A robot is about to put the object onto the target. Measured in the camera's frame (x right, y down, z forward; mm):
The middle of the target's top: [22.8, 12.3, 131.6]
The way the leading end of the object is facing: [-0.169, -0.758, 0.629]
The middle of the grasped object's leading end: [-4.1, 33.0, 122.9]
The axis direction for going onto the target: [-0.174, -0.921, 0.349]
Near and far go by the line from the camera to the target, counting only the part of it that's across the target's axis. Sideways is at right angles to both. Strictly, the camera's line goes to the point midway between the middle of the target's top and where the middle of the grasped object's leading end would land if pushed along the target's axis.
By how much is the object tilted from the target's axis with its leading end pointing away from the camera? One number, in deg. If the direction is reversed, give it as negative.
19

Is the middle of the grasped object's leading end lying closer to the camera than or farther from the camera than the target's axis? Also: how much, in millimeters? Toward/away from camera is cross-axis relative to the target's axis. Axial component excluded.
4.0 mm closer

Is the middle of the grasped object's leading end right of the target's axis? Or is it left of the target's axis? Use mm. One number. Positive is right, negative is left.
-30.1

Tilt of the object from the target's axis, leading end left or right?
Left
